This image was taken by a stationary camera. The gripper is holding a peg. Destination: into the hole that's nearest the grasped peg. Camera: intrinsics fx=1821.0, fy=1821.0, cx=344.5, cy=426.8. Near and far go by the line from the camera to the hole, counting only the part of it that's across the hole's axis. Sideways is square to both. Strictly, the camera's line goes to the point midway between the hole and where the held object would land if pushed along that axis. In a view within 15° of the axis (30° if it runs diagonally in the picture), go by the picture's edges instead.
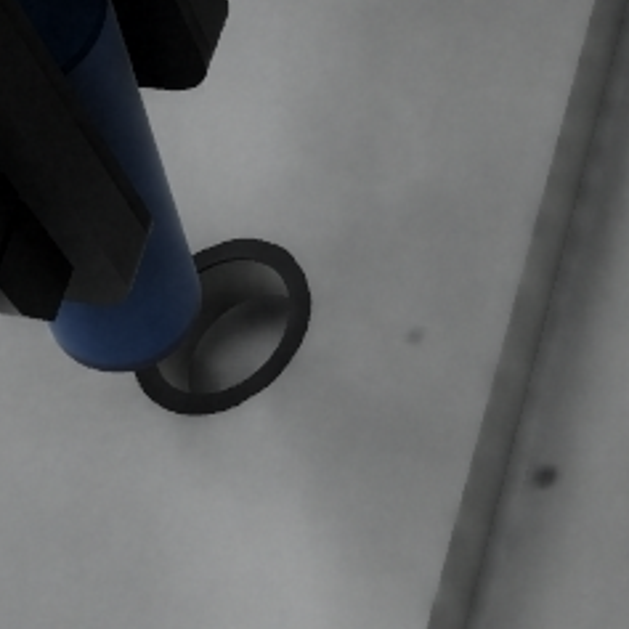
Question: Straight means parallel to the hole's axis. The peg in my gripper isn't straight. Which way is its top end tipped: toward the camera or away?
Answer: Toward the camera.
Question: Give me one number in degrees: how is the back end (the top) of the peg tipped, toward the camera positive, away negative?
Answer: +17.4°
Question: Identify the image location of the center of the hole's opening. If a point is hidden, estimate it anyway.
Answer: [219, 324]
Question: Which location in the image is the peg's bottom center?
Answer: [124, 303]
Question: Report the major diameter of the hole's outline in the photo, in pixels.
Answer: 156
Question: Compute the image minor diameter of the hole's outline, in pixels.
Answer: 115
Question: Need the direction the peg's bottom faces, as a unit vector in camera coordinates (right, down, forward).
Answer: [0.07, 0.40, 0.92]
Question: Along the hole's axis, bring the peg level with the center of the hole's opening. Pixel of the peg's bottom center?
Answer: [183, 360]
